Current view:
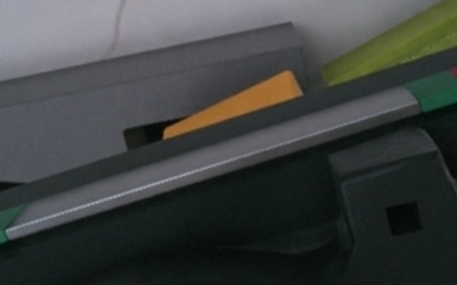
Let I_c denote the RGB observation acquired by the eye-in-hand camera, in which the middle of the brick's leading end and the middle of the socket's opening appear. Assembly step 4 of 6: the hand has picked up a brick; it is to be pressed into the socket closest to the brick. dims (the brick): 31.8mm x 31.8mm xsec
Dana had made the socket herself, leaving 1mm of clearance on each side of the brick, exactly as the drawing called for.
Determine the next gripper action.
Swing the brick's back end 6.5° toward the camera, pivoting on its leading end. Twist it 15.2° clockwise, as seen from its back end. Move the brick 11.3 mm left and 8.3 mm away from the camera. Then slide it straight in.
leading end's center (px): (256, 156)
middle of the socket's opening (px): (207, 182)
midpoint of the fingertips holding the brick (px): (259, 191)
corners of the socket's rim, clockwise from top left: (121, 129), (263, 101), (290, 233), (155, 257)
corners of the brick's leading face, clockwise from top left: (162, 129), (290, 68), (347, 183), (226, 236)
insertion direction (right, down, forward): [0.03, -0.29, 0.96]
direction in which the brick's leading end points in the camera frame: [0.01, -0.40, 0.92]
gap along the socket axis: 4.4 mm
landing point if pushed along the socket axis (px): (256, 150)
